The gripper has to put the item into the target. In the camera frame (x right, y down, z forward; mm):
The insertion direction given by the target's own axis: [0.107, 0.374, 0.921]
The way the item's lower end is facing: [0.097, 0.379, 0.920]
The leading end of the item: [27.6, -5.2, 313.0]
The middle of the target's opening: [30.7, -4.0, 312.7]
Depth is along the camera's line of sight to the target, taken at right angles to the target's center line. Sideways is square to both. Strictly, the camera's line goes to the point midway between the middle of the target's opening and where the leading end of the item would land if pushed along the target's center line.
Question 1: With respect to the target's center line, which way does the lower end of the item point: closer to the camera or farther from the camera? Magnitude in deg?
0 degrees
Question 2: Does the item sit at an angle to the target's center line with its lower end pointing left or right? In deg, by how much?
1 degree left
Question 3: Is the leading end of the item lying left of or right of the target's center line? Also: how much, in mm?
3.0 mm left
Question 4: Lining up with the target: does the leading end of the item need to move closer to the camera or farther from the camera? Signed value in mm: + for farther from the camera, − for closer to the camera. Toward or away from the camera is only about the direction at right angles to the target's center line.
-1.2
